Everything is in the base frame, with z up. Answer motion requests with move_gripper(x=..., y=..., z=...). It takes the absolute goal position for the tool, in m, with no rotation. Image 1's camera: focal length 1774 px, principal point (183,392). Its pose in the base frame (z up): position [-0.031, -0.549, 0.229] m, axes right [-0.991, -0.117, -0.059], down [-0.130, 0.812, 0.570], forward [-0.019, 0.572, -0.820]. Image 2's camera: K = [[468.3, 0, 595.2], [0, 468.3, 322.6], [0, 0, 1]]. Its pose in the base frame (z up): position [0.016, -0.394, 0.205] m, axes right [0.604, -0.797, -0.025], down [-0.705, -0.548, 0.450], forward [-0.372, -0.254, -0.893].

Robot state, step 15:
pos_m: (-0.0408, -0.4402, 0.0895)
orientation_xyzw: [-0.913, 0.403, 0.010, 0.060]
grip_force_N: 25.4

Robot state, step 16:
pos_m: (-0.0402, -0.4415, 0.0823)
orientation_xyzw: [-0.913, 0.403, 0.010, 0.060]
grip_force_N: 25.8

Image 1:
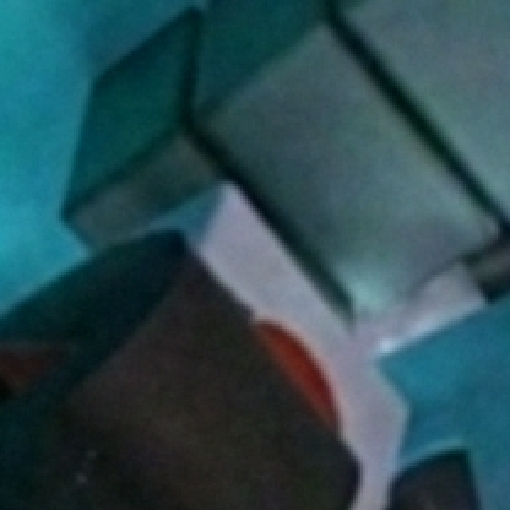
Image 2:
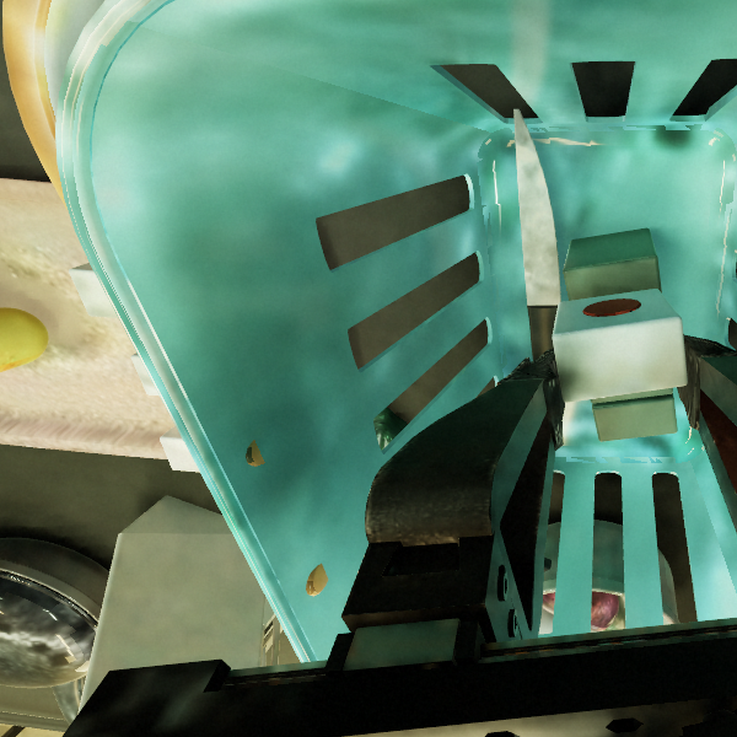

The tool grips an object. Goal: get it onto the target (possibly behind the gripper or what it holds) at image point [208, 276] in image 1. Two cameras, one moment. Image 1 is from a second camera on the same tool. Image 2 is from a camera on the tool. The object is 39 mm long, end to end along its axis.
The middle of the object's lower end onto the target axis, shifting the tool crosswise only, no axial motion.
move_gripper(x=-0.0346, y=-0.4380, z=0.0823)
